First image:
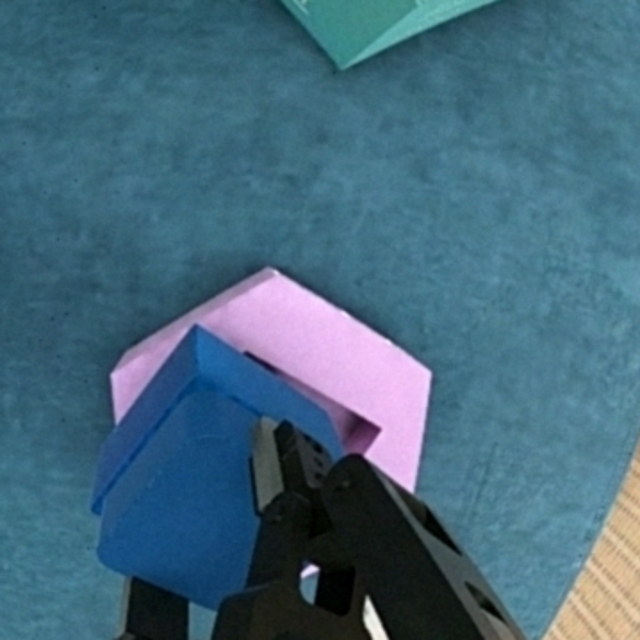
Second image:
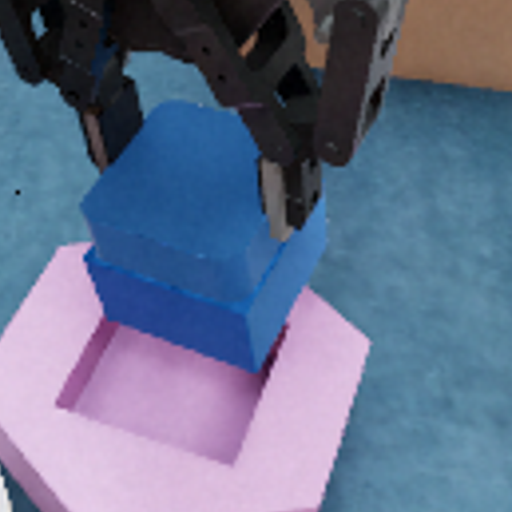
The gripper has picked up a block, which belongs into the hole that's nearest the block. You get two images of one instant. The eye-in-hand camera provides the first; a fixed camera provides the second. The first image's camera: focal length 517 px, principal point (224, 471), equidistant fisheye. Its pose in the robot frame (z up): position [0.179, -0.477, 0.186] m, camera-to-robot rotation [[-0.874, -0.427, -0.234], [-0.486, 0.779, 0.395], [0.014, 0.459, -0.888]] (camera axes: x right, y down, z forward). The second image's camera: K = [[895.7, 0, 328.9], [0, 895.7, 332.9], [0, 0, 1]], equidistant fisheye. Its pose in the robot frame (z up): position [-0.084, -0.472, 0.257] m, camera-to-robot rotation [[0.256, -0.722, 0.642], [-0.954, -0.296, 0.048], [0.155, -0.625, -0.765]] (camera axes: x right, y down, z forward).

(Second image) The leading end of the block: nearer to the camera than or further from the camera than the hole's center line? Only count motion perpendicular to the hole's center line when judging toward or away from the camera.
Further

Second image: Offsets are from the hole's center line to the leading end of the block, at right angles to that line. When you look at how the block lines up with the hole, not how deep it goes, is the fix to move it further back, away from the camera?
No

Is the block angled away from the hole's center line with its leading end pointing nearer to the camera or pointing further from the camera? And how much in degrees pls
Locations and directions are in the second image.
5.5 deg further

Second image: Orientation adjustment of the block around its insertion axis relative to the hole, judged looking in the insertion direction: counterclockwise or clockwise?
counterclockwise

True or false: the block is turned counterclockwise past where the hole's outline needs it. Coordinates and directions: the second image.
False

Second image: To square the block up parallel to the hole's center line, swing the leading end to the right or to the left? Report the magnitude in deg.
10.8 deg left

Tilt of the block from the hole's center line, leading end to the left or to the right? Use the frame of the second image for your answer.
Right
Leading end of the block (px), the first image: (214, 429)
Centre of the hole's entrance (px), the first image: (274, 456)
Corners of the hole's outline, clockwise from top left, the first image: (244, 349), (383, 428), (297, 545), (166, 484)
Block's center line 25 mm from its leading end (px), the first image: (217, 469)
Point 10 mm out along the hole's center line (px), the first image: (276, 467)
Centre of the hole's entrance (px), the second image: (175, 363)
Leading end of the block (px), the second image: (217, 280)
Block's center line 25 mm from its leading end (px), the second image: (208, 239)
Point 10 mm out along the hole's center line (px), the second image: (176, 347)
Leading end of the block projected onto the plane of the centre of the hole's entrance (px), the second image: (215, 306)
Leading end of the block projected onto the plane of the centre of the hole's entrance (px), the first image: (214, 415)
